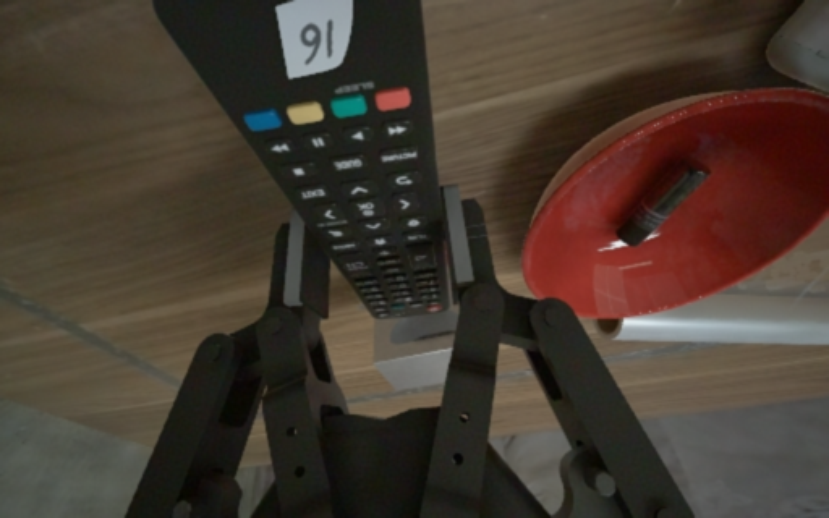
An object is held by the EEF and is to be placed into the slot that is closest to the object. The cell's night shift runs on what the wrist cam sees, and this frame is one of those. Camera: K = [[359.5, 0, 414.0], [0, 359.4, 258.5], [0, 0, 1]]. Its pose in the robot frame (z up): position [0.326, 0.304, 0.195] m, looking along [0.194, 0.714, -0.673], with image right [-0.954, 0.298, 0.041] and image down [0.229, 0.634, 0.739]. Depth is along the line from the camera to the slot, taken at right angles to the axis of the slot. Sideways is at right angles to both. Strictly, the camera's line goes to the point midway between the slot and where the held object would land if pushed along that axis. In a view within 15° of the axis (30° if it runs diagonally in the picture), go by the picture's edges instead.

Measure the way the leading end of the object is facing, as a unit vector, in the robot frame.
[0.16, 0.96, -0.21]

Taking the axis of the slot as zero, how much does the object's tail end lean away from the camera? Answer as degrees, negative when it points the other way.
-15

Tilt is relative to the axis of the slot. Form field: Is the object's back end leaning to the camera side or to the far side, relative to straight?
The back end leans 15° to the camera side.

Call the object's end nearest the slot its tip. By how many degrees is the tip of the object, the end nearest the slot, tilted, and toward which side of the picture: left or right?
4° to the left

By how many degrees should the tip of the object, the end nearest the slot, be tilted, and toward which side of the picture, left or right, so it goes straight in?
4° to the right

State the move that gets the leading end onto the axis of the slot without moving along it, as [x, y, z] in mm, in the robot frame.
[-1.9, 0.0, -0.1]

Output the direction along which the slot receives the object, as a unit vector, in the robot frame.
[0.00, 1.00, 0.00]

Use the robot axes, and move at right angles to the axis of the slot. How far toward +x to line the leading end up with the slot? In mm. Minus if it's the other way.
-1.9
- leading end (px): (411, 307)
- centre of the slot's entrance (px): (425, 325)
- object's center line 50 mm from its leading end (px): (397, 265)
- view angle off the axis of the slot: 34 degrees
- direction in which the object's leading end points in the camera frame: [0.13, 0.50, 0.86]
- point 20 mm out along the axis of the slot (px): (415, 307)
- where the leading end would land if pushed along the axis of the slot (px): (422, 326)
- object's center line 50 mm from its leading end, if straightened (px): (379, 250)
